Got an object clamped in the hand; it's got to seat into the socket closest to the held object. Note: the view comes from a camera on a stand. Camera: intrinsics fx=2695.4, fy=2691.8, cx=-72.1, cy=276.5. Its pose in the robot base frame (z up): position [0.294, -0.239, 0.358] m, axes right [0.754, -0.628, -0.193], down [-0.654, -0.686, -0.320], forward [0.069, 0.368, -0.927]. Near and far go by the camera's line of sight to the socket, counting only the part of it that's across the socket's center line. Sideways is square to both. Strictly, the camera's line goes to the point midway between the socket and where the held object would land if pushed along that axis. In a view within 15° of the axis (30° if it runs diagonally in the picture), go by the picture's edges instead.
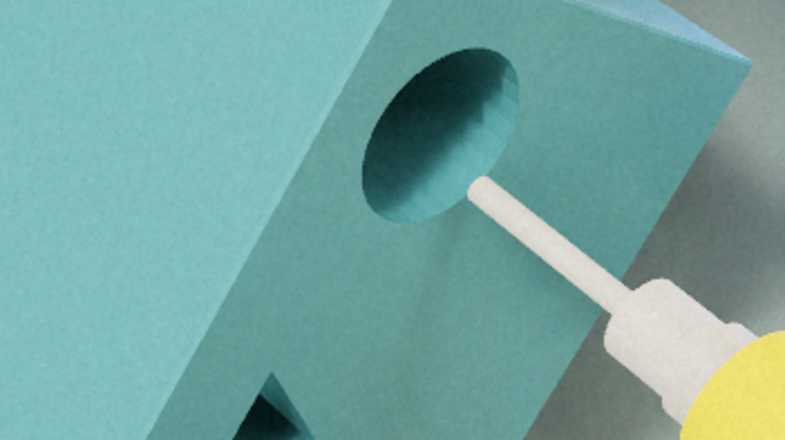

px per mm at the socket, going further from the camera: 5.9

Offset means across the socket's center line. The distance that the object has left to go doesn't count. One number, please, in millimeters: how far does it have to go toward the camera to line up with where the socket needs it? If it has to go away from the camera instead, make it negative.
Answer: +7.7 mm
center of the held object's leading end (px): (478, 188)

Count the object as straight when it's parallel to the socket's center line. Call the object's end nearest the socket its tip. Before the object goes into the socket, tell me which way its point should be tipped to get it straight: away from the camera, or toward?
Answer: Away

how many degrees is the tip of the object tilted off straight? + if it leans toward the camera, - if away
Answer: +3°

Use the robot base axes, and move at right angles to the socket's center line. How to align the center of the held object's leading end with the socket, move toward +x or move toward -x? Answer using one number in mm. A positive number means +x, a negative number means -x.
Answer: -0.5
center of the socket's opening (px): (441, 136)

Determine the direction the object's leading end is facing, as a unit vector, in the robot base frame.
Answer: [0.01, 0.95, -0.32]
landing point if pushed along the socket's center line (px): (465, 178)

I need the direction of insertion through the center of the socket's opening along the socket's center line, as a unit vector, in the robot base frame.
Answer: [0.00, 0.93, -0.36]
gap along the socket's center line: 2.1 mm
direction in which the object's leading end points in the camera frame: [-0.53, -0.55, 0.64]
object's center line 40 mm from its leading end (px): (758, 412)

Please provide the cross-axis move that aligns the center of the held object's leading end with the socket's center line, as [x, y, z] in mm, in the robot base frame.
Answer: [-0.5, 2.9, 7.4]
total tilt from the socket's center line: 3°
